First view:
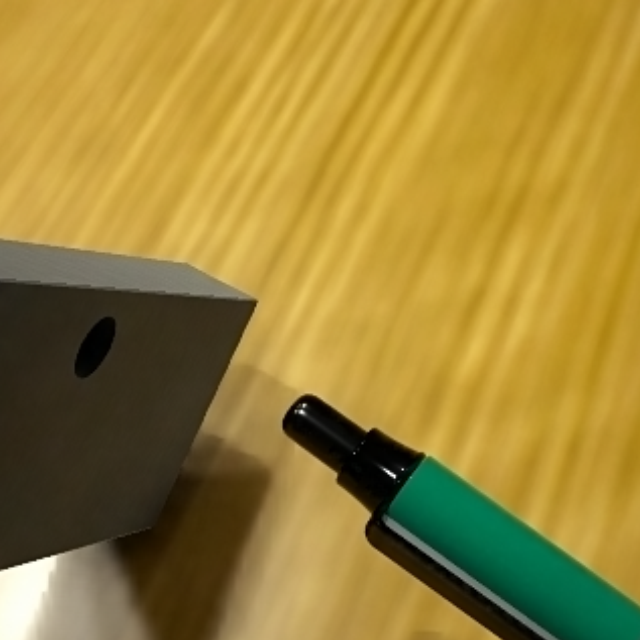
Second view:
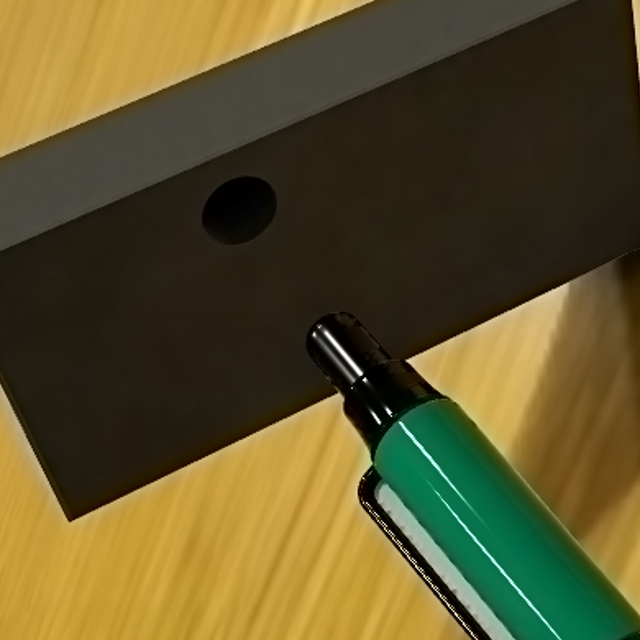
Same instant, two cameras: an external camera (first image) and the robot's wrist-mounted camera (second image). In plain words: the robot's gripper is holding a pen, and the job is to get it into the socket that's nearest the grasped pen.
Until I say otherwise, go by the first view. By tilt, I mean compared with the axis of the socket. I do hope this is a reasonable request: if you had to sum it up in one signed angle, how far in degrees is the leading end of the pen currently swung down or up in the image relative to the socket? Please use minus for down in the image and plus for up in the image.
+8°

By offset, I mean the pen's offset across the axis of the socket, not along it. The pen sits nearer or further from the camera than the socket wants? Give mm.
Nearer, 3.0 mm.

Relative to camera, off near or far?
Near

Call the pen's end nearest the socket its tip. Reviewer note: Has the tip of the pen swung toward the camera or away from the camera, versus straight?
The tip has swung 7° toward the camera.

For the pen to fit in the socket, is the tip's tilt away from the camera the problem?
No

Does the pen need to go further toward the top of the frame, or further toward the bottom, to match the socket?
Further toward the bottom
